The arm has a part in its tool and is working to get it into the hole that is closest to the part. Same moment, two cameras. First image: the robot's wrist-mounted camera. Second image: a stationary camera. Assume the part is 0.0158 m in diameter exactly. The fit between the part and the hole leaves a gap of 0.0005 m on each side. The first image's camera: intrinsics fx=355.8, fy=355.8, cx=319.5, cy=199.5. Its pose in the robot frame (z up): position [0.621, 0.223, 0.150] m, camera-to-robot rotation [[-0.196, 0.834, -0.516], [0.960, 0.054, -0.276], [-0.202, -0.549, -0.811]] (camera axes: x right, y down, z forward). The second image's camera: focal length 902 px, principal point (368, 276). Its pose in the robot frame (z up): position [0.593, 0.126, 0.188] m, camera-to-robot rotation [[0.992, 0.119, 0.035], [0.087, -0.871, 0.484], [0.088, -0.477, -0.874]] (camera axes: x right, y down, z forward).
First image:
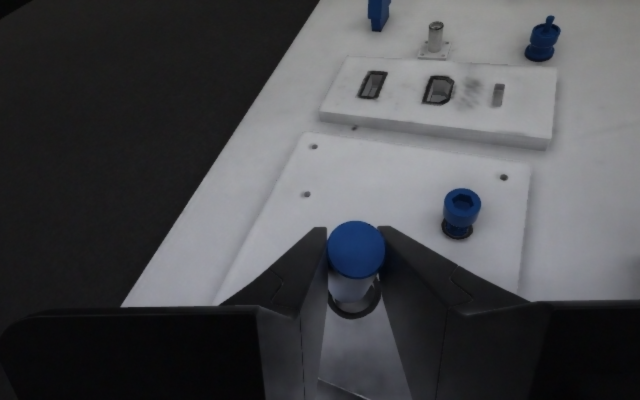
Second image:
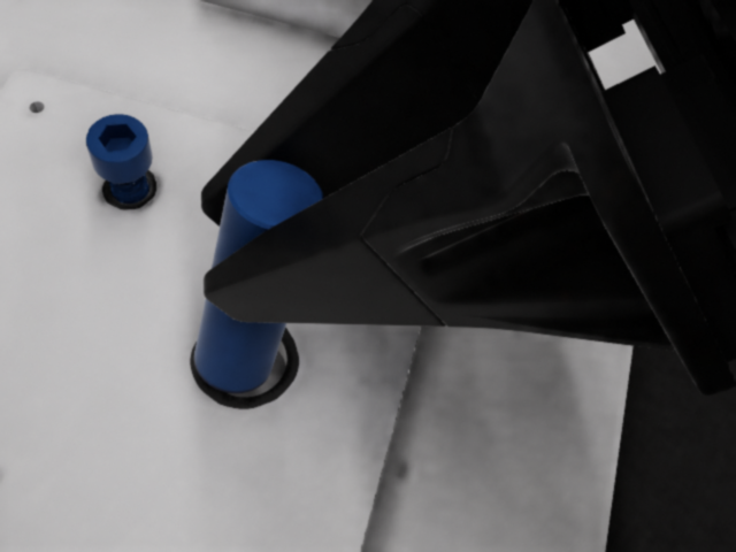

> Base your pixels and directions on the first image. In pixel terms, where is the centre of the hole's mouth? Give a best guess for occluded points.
(353, 290)
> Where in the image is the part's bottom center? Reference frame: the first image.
(347, 282)
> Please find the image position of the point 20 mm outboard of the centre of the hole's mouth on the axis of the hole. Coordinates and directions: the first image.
(345, 271)
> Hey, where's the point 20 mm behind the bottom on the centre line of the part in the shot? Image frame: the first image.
(350, 271)
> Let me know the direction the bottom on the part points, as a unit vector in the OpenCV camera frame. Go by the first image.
[0.03, 0.39, 0.92]
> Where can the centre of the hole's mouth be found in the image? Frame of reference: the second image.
(245, 358)
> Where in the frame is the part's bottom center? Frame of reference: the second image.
(233, 361)
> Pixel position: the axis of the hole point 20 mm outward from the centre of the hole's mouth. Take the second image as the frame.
(242, 315)
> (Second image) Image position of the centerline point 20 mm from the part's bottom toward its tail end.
(248, 301)
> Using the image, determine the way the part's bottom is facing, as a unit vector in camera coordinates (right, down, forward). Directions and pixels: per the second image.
[-0.25, 0.62, 0.74]
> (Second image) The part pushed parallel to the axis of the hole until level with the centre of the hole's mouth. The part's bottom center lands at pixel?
(233, 366)
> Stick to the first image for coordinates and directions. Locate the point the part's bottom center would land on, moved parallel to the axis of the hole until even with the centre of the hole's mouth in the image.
(348, 285)
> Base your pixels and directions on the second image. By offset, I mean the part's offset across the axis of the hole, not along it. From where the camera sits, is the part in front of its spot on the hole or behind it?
in front
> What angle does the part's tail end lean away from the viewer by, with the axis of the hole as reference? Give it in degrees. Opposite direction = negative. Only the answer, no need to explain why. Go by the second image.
+10
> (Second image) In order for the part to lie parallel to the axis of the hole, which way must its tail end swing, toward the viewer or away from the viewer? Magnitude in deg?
10° toward
